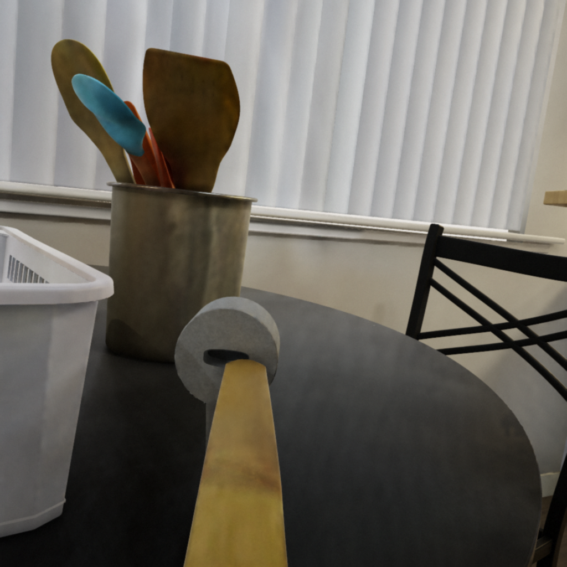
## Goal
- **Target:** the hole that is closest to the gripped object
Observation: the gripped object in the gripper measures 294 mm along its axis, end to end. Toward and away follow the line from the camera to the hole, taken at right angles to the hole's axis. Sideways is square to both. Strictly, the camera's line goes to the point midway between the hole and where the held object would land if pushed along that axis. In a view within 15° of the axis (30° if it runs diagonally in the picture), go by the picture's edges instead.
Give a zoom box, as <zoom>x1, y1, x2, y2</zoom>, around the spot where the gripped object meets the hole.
<zoom>150, 320, 310, 480</zoom>
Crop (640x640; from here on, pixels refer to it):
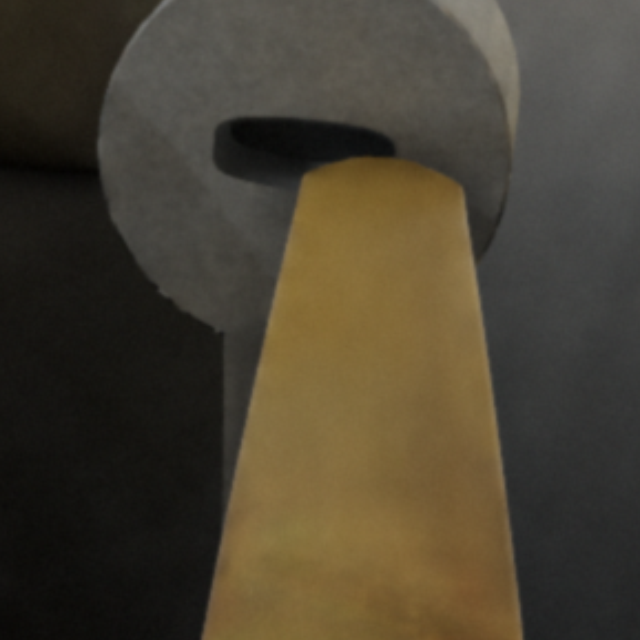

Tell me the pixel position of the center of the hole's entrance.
[303, 155]

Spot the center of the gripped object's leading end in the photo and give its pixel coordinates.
[382, 180]

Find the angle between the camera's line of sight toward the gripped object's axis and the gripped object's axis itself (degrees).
17

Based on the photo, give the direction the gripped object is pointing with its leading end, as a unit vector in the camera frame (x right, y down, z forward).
[-0.05, -0.15, 0.99]

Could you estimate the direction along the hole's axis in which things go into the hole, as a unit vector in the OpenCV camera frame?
[0.02, -0.14, 0.99]

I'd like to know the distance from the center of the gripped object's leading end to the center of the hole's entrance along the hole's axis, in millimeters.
1.9

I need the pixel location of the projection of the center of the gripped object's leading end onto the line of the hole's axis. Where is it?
[301, 159]

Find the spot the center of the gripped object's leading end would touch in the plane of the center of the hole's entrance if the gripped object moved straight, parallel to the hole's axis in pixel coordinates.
[383, 176]

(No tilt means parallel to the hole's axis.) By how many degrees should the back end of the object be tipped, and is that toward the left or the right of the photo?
4°, toward the left.

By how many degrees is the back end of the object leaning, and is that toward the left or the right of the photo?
4°, toward the right.

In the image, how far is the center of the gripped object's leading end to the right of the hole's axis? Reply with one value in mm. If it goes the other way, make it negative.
10.3

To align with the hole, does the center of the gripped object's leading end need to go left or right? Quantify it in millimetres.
10.3 mm left
